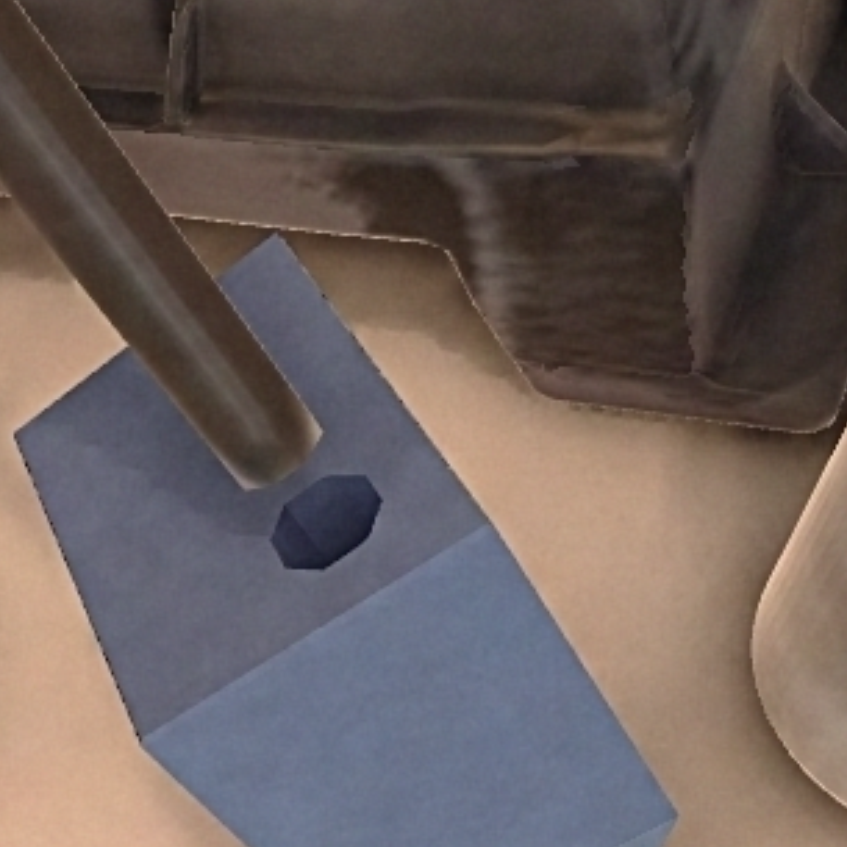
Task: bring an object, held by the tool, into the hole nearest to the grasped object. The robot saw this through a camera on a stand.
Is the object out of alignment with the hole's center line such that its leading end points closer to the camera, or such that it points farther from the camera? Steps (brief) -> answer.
Leading end at (278, 454)
20 mm back along its center line: (77, 170)
If it were straight, that would be at (91, 206)
The difference has a component of 43.5 px farther from the camera
At about 10.71 px/mm, that's 43.5 / 10.71 = 4.1 mm
Its rear end leans asin(4.1 / 20) = 12° that way, so its leading end points closer to the camera
Final answer: closer

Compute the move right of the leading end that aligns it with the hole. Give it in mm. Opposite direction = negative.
-0.2

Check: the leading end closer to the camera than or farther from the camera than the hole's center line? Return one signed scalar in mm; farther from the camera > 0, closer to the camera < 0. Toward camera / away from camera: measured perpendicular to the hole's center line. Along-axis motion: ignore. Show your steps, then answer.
Leading end at (278, 454), hole at (324, 522)
Gap along the axis ≈ 8.2 mm
Pushed straight in, it lands at (340, 536)
Its miss has a component of 20.4 px closer to the camera
Scale that way ≈ 12.01 px/mm
Offset = 20.4 / 12.01 = 1.7 mm
Final answer: -1.7
